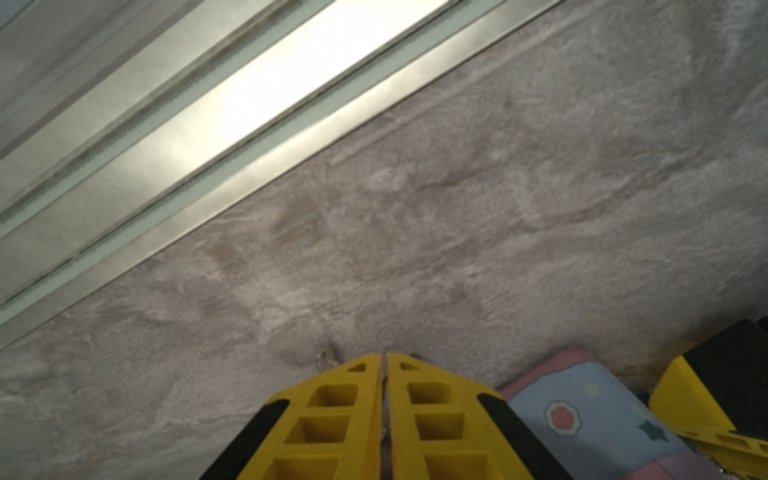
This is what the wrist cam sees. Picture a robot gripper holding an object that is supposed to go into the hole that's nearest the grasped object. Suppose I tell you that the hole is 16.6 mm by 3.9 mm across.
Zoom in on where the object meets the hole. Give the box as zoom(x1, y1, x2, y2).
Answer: zoom(310, 340, 450, 480)
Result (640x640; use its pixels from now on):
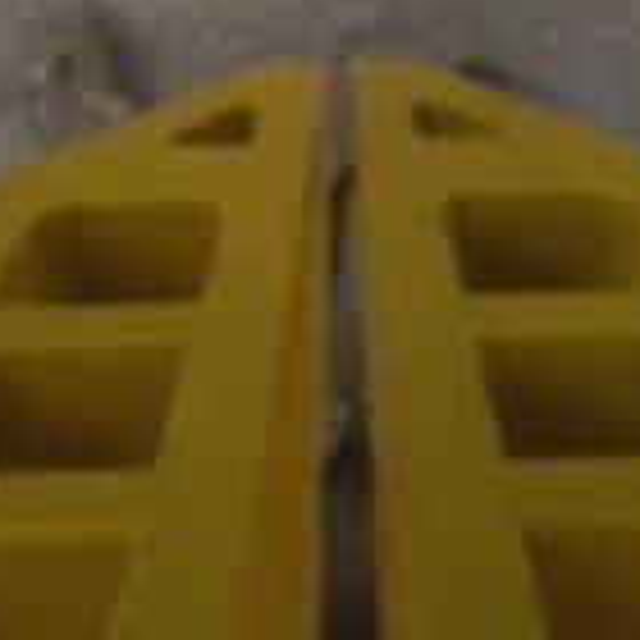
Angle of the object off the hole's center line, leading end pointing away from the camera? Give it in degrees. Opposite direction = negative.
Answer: -1
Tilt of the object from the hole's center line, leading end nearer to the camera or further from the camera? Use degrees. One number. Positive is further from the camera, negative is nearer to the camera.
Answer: -1
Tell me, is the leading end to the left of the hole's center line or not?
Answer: No
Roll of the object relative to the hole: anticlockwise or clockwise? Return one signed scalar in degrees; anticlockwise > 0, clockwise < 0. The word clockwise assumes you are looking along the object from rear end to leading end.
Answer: -12
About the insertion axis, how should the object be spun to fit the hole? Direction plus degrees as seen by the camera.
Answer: CCW 12°
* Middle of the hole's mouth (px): [316, 458]
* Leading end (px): [326, 444]
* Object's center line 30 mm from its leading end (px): [353, 181]
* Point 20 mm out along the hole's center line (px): [335, 297]
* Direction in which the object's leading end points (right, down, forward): [-0.07, 0.94, 0.33]
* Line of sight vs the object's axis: 33 deg
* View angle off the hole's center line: 31 deg
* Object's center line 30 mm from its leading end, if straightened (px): [356, 187]
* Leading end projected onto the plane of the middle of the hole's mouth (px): [323, 466]
